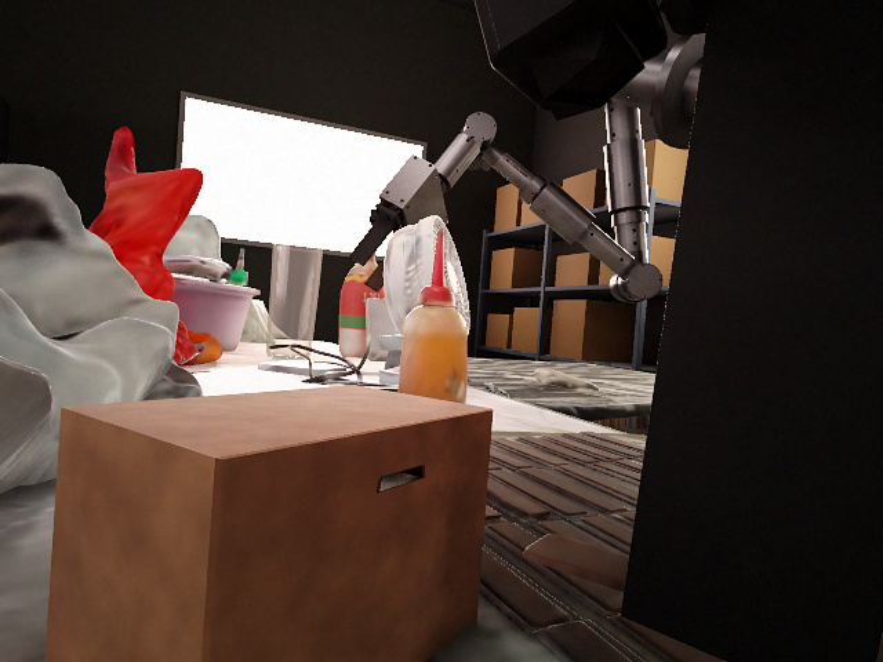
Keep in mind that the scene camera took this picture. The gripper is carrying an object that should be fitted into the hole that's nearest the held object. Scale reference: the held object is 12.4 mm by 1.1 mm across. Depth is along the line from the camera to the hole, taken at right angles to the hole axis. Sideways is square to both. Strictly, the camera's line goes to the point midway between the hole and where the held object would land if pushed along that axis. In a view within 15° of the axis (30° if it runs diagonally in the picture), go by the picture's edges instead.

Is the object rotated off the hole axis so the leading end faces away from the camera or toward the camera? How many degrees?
0°
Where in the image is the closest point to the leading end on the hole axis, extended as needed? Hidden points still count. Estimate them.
(541, 516)
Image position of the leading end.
(534, 542)
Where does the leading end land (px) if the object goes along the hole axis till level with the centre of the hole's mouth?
(394, 499)
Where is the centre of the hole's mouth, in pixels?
(402, 477)
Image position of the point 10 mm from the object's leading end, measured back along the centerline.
(592, 560)
